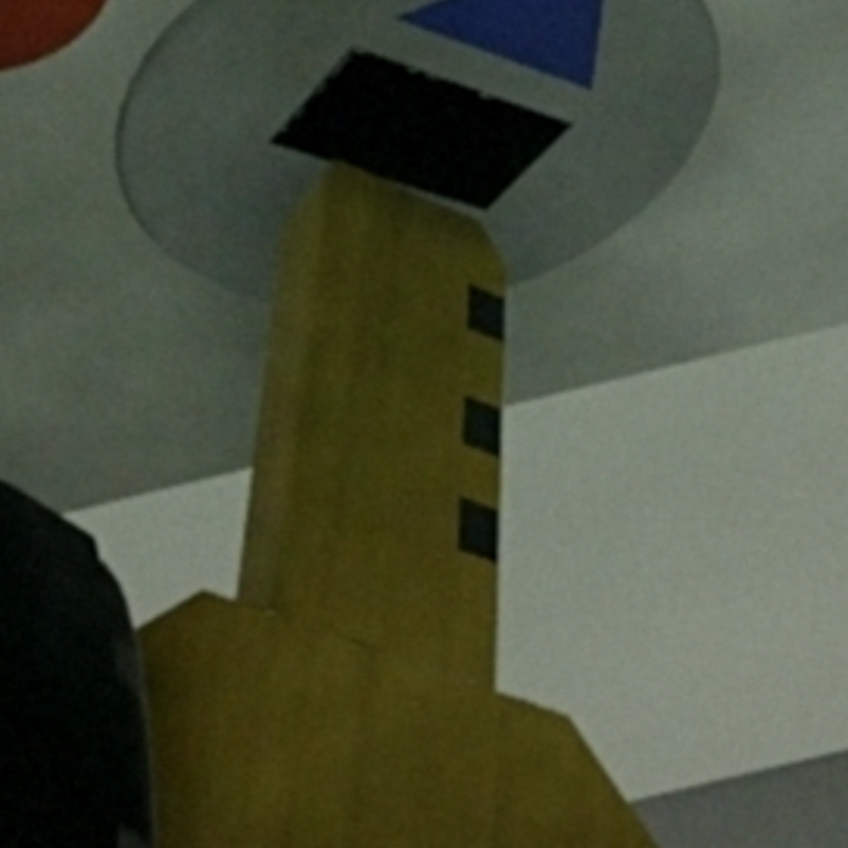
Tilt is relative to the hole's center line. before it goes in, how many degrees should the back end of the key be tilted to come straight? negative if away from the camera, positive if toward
-4°

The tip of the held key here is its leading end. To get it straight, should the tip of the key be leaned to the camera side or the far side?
Lean it 4° to the camera side.

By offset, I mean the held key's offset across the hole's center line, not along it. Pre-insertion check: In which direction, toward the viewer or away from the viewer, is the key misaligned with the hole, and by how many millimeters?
Toward the viewer, 0.9 mm

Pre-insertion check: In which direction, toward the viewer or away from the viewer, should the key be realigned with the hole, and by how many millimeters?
Away from the viewer, 0.9 mm

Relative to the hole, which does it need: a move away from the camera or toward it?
away

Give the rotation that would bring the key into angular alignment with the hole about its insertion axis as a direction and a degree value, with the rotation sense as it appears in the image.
clockwise 5 deg

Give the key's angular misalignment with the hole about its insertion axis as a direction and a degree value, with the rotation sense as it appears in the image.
anticlockwise 5 deg

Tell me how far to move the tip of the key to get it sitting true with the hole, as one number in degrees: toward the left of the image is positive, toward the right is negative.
13°

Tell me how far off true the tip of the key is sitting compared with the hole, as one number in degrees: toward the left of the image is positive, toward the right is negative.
-13°

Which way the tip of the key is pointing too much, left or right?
It points too much to the right.

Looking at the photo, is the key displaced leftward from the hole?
Yes

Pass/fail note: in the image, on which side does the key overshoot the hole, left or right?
Left

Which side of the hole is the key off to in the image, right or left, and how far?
Left, 1.8 mm
